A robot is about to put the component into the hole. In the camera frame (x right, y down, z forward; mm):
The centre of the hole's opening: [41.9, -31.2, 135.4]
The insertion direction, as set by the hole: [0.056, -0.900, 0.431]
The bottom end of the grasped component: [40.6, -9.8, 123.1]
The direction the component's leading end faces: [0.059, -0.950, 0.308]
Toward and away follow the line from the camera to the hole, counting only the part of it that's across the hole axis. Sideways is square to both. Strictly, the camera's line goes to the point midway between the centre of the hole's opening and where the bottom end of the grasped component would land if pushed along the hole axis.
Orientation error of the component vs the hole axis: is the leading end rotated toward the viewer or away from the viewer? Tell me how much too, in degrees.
Toward, 7°
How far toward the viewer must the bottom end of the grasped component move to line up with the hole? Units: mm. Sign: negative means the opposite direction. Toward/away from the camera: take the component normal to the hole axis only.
-1.7
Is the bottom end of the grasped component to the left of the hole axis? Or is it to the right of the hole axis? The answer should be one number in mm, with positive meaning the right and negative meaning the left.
0.7
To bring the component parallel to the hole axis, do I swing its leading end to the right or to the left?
Left
